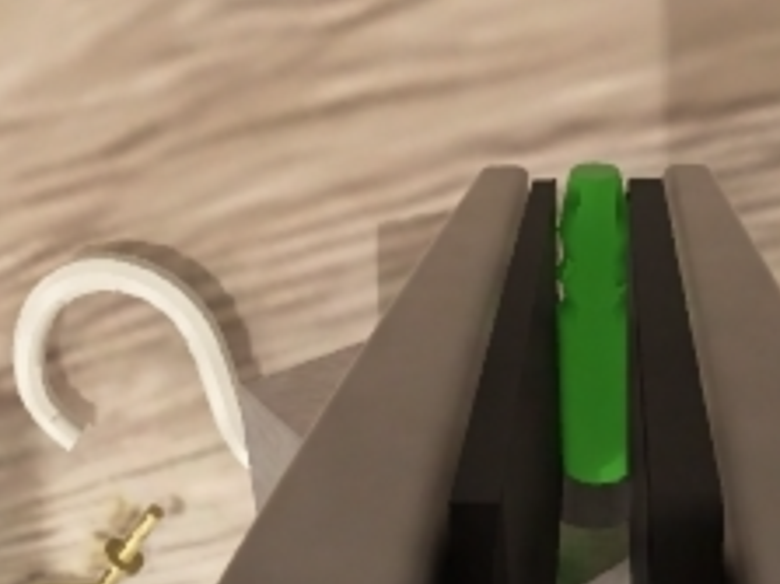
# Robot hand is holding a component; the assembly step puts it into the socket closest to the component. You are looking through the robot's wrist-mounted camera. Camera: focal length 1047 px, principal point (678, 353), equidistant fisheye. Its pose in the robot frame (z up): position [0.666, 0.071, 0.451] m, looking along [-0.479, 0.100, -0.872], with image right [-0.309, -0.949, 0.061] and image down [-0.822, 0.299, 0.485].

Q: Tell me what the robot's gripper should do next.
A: Tilt the component's back end 4° right, pivoting on its leading end. Then guide it straight in.
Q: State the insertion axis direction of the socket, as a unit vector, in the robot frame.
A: [-0.92, 0.40, 0.00]
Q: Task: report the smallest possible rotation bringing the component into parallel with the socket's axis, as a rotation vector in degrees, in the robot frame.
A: [0, 1, -4]
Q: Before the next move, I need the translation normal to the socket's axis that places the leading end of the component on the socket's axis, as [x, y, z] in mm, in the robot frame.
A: [0.1, 0.3, 0.1]
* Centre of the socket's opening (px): (592, 499)
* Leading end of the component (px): (598, 462)
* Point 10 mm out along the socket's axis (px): (598, 408)
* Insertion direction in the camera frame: [-0.10, 0.87, 0.48]
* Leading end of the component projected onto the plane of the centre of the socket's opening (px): (596, 498)
